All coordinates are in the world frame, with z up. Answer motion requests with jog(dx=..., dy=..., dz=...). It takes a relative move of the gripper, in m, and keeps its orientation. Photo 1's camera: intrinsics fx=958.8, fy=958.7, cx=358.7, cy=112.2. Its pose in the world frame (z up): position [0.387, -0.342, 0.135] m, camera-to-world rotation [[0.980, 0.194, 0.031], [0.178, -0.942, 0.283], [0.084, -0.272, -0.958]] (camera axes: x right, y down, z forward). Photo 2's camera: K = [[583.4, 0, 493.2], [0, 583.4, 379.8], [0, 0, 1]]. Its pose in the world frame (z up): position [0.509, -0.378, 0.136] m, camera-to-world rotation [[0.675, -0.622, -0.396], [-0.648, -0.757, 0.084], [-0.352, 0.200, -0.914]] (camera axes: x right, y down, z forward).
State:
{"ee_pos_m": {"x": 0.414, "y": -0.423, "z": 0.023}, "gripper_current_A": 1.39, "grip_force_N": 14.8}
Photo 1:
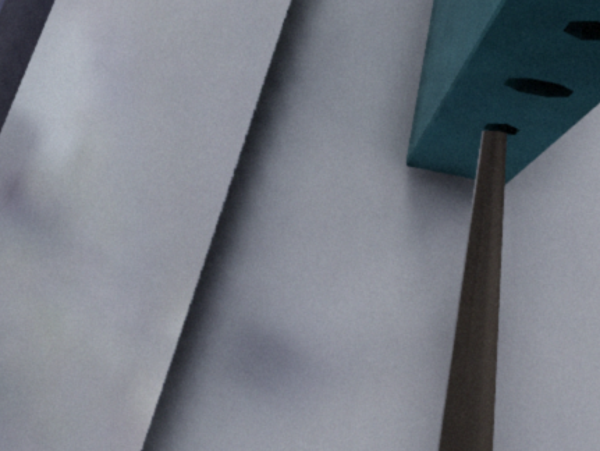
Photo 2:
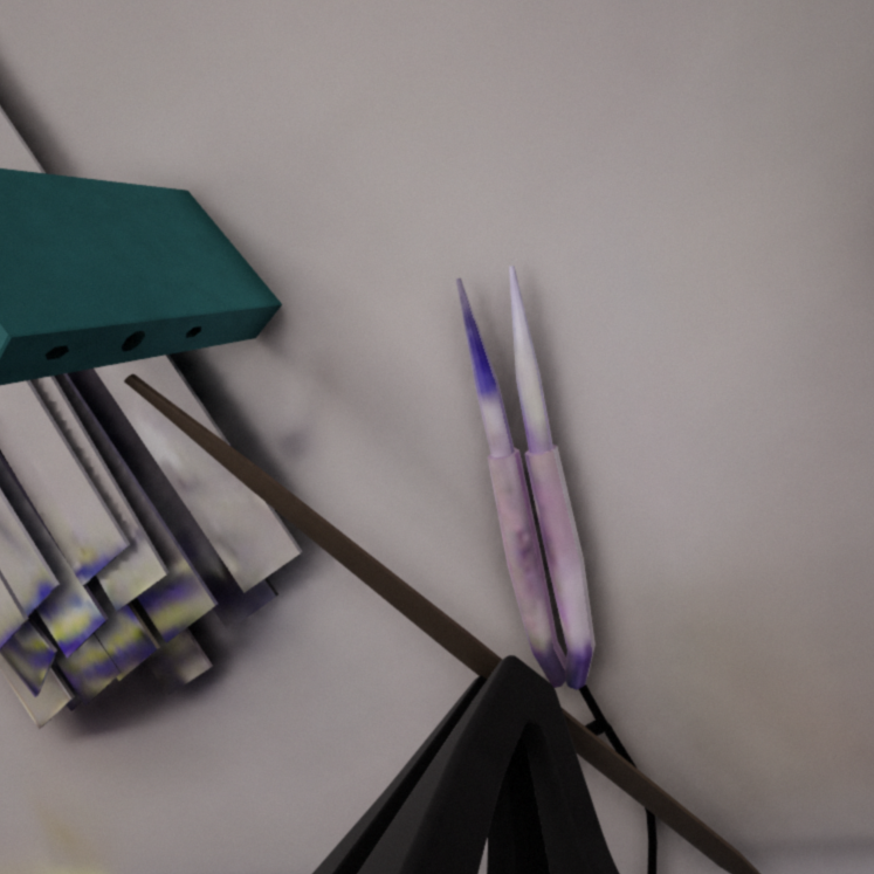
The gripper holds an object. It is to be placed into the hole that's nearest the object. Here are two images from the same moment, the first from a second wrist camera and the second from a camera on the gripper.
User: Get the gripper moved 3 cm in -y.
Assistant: jog(dx=0.000, dy=-0.030, dz=0.000)
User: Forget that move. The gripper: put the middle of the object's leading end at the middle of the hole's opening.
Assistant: jog(dx=0.004, dy=0.006, dz=-0.003)
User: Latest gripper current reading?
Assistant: 1.39 A
